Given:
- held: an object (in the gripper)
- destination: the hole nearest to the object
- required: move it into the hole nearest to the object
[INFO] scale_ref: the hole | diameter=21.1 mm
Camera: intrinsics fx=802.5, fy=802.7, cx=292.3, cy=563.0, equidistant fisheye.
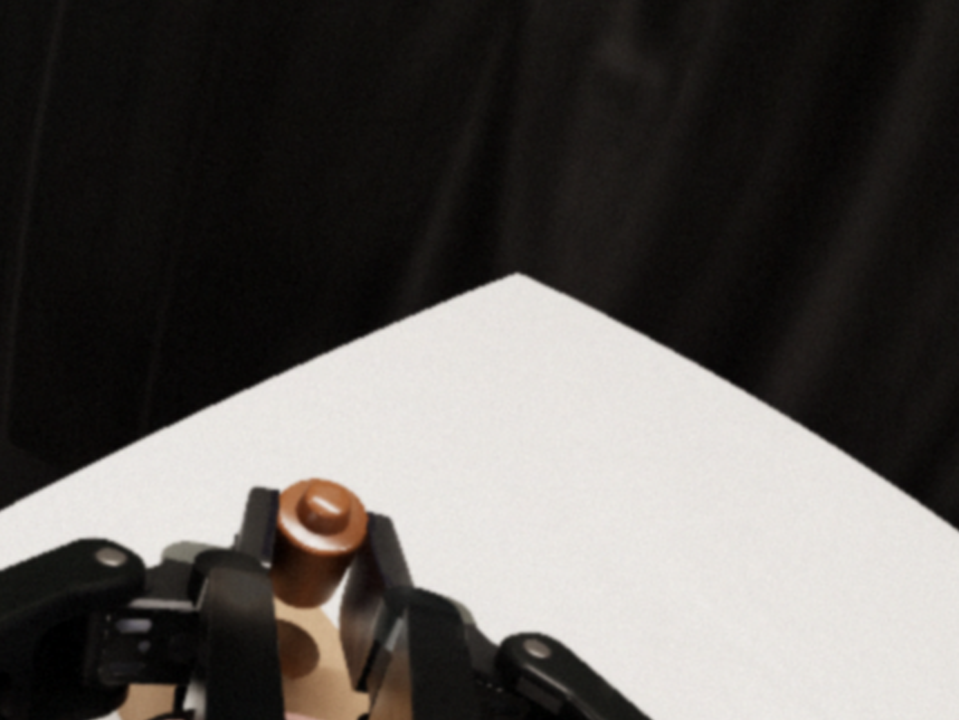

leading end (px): (301, 577)
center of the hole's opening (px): (278, 647)
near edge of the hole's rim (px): (268, 676)
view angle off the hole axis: 46°
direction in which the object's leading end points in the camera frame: [-0.17, 0.55, 0.82]
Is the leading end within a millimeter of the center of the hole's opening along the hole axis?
no
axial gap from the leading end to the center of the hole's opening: 23 mm
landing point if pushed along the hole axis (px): (277, 647)
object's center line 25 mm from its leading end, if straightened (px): (331, 488)
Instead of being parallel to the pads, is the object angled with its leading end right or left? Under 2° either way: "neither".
neither
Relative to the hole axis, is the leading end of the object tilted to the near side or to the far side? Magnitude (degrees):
far side, 17°
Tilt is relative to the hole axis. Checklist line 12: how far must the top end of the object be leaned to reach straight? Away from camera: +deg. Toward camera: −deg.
17°
